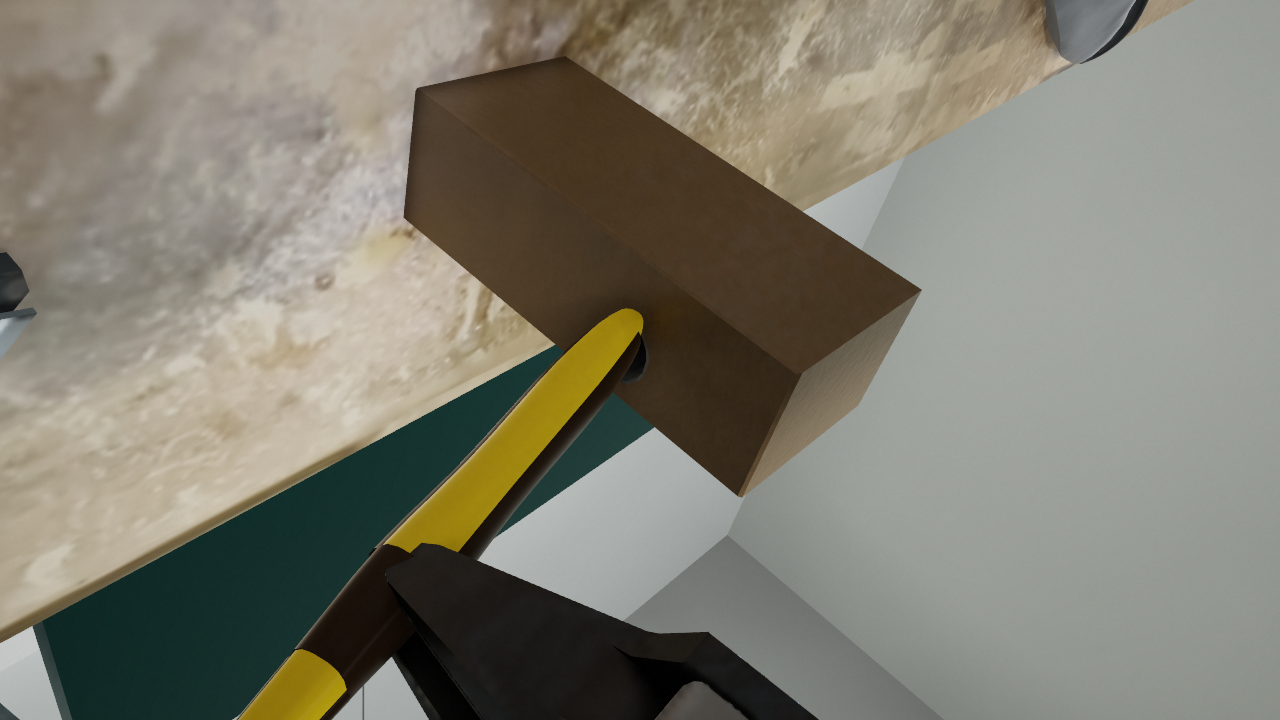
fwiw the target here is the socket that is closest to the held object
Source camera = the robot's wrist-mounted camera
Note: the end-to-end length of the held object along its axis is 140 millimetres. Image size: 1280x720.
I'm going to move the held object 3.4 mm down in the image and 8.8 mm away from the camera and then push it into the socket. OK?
No. Swing the held object's rear end 14° up in the image and 10° away from the camera, pivoting on its leading end. Then make that move, and slide it straight in.
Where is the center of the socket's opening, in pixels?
[621, 348]
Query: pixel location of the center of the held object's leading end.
[634, 320]
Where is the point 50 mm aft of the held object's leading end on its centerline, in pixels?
[473, 503]
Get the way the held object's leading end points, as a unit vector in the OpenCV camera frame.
[0.42, -0.51, 0.75]
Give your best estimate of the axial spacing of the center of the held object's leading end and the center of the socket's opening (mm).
2.1 mm
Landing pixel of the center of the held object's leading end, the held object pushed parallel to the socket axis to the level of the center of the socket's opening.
[642, 316]
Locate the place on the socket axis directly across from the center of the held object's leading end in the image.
[613, 353]
